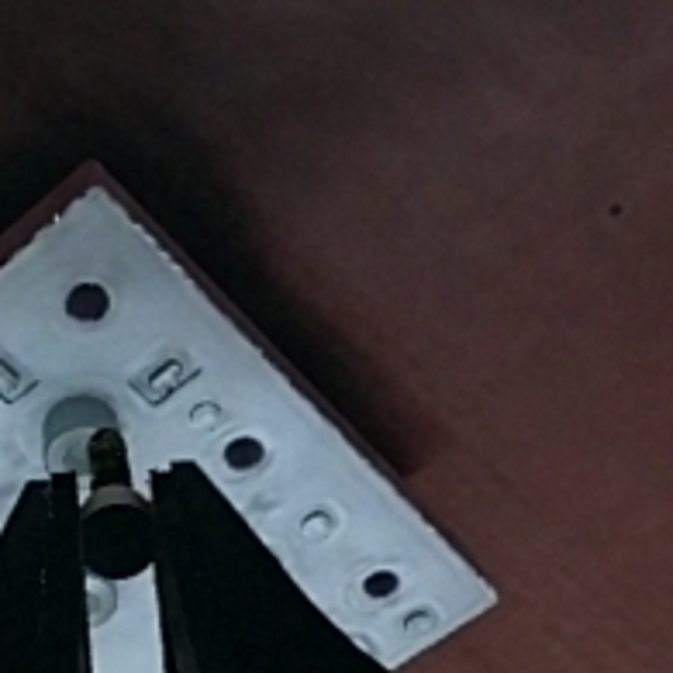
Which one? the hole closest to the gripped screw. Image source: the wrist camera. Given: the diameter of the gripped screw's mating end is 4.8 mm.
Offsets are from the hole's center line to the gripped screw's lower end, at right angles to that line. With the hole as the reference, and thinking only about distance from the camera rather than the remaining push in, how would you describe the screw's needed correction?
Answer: Closer to the camera
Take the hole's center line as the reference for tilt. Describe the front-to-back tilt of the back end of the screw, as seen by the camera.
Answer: Leaning toward the camera
